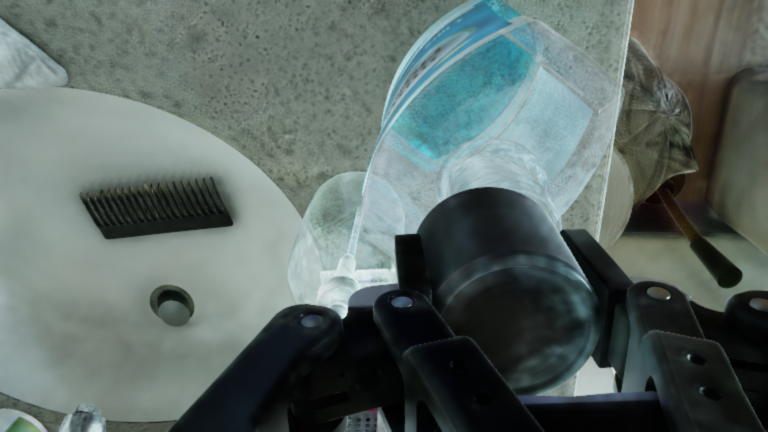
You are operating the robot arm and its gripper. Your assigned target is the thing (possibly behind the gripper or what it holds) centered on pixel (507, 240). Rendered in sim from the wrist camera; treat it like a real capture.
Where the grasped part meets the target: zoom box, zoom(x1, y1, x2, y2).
zoom(360, 130, 620, 390)
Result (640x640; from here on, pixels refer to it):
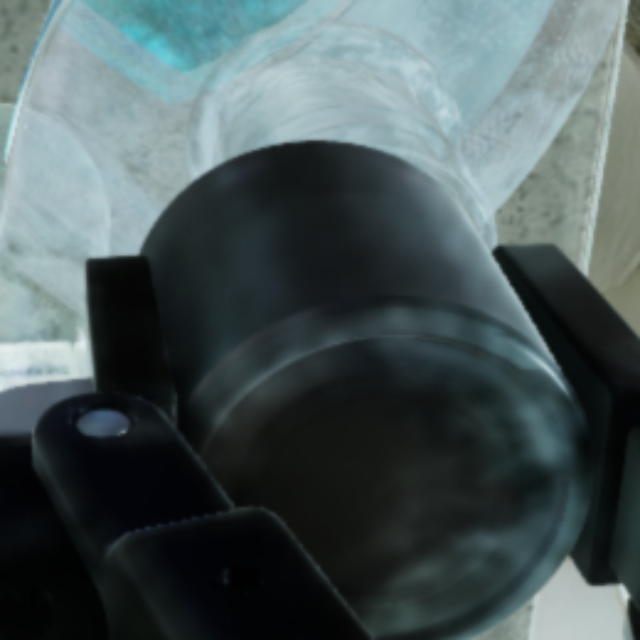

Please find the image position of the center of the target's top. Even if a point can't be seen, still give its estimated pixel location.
(361, 271)

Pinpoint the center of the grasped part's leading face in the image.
(307, 300)

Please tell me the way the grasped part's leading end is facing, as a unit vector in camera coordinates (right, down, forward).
[-0.01, -0.38, 0.92]

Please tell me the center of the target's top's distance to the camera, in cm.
19.4 cm

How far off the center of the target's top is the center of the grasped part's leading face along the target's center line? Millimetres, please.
14.6 mm

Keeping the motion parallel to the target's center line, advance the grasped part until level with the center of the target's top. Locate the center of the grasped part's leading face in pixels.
(295, 247)

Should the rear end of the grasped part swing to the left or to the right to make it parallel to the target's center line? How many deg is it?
4° left

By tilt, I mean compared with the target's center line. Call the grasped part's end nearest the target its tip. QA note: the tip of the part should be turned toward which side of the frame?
Right

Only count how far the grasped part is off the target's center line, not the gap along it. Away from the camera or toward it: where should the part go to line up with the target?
Away from it

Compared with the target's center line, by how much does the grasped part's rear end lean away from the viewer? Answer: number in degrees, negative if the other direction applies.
0
